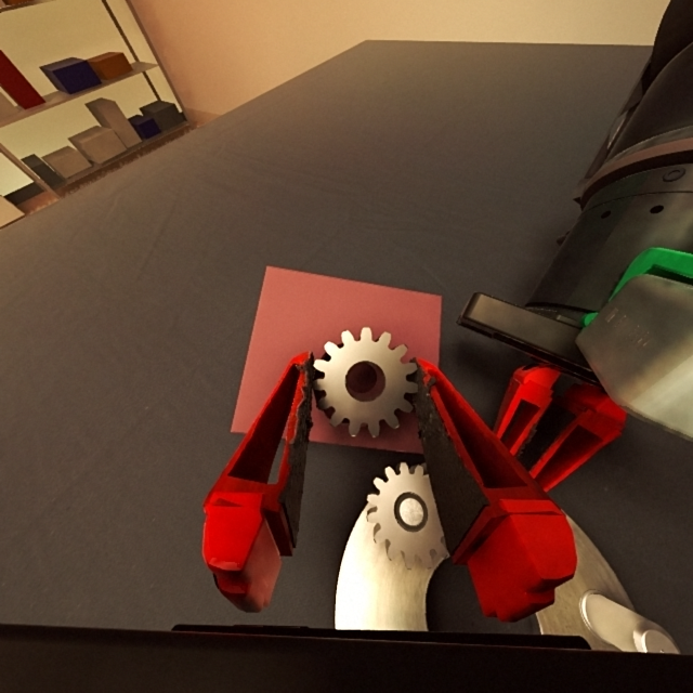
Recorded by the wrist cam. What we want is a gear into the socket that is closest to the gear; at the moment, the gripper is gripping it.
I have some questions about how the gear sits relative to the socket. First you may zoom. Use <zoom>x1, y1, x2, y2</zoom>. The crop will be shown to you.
<zoom>230, 290, 420, 480</zoom>
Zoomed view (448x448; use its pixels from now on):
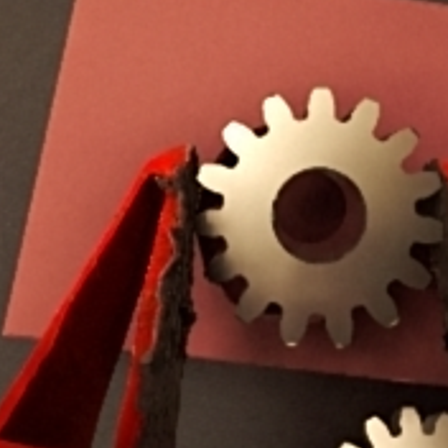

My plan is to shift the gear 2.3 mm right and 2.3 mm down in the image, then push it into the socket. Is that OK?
Not yet. That move goes the wrong way. Tilt the gear's rear end 7° right and 7° up in the image, pivoting on its leading end. Shift the gear 2.3 mm left and 2.3 mm down in the image. Then guide it straight in.

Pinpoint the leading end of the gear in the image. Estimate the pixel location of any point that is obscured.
[310, 206]

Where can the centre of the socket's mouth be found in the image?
[294, 219]

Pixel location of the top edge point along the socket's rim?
[293, 121]

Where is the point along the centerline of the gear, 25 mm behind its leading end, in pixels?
[318, 215]

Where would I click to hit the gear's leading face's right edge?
[412, 208]

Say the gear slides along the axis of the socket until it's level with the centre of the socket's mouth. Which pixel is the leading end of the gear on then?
[304, 209]

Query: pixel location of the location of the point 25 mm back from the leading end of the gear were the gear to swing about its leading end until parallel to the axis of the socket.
[336, 196]
